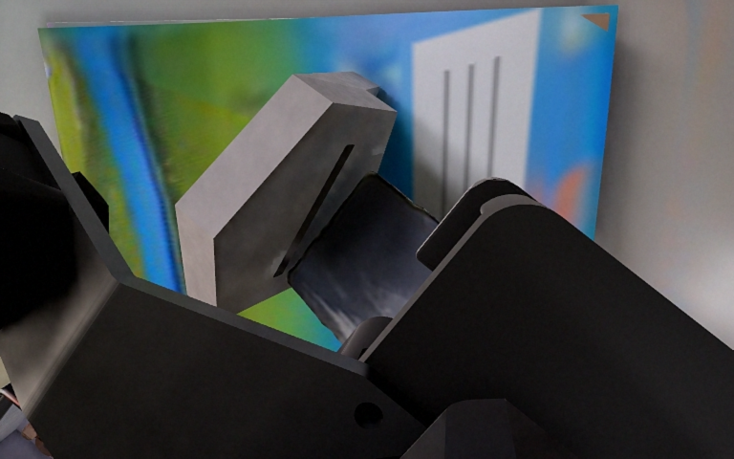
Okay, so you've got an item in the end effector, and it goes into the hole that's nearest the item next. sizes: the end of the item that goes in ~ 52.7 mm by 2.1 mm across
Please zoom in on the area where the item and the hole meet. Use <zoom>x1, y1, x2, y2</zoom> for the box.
<zoom>230, 60, 470, 300</zoom>
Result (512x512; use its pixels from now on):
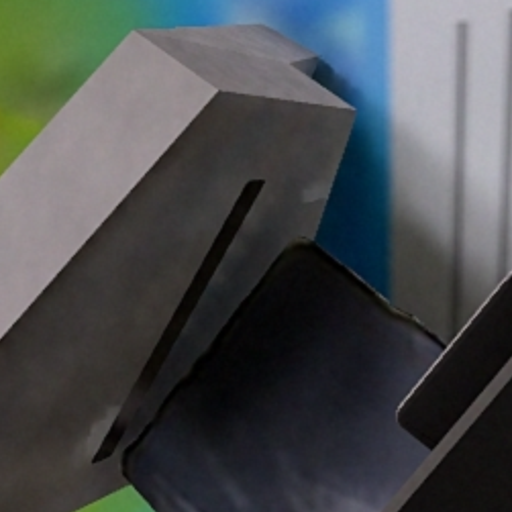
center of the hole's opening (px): (173, 329)
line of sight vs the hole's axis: 69°
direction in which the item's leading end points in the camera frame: [-0.73, -0.65, 0.21]
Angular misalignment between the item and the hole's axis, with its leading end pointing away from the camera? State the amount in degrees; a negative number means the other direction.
-3
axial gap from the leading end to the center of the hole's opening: 4.4 mm
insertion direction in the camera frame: [-0.76, -0.59, 0.25]
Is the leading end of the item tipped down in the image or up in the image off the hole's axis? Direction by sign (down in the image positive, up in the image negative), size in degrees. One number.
-3
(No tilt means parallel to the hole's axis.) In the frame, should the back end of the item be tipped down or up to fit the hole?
up
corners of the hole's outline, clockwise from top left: (248, 179), (267, 179), (110, 456), (88, 465)
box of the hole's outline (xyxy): [88, 179, 267, 465]
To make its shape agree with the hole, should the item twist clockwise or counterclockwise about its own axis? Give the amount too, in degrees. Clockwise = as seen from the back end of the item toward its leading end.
counterclockwise, 9°
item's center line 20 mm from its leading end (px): (288, 430)
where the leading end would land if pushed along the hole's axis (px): (180, 334)
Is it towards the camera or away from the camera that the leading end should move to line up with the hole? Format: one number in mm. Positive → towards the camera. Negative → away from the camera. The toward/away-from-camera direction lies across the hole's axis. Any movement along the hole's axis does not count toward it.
4.1
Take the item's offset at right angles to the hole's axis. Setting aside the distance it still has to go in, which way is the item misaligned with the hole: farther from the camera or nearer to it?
Farther
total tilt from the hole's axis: 4°
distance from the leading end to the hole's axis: 4.1 mm
